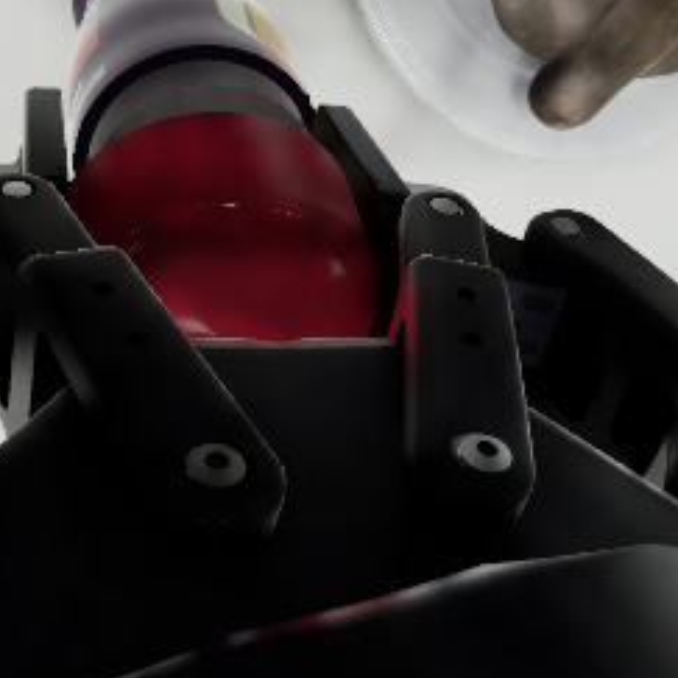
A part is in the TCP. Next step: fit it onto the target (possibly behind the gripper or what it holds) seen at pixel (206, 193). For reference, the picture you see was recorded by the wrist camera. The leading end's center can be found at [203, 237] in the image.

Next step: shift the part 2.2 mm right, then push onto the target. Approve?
Not yet. Tilt the part's tail end 8° toward the camera, pivoting on its leading end. Then make that move, and guide it straight on.

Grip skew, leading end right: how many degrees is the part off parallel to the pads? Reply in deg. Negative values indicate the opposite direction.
0
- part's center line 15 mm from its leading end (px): [215, 302]
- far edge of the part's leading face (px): [225, 337]
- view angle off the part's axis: 42°
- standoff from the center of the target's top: 14.0 mm
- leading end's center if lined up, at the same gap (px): [216, 236]
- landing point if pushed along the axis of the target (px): [194, 194]
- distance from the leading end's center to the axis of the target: 2.2 mm
